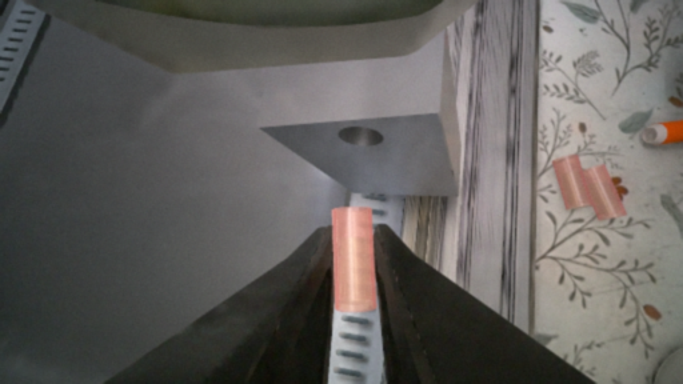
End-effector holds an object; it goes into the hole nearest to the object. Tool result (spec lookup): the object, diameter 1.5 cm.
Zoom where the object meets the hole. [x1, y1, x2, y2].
[210, 70, 500, 360]
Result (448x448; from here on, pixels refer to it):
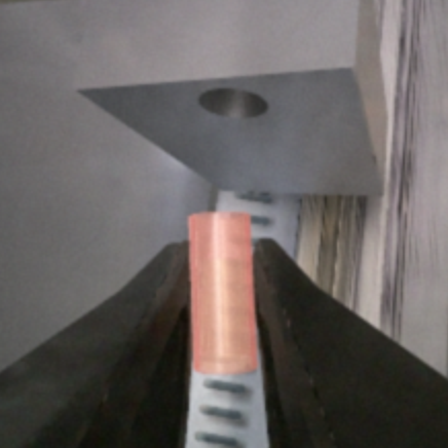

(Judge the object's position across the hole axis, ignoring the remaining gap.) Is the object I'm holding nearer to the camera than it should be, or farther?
It's nearer than it should be.

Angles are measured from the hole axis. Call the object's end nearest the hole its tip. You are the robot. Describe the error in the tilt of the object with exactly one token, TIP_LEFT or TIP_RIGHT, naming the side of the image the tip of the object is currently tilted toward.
TIP_LEFT

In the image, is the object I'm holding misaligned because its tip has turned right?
No

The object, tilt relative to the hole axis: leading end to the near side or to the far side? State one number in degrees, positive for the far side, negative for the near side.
-3

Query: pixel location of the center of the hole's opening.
(233, 104)

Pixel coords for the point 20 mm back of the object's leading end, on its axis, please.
(222, 300)

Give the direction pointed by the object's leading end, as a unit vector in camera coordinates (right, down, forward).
[-0.03, -0.98, 0.17]

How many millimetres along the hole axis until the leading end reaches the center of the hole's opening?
30.1 mm

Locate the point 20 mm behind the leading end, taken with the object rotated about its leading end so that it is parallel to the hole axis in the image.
(208, 299)

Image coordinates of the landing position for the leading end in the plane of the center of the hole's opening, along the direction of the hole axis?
(233, 100)
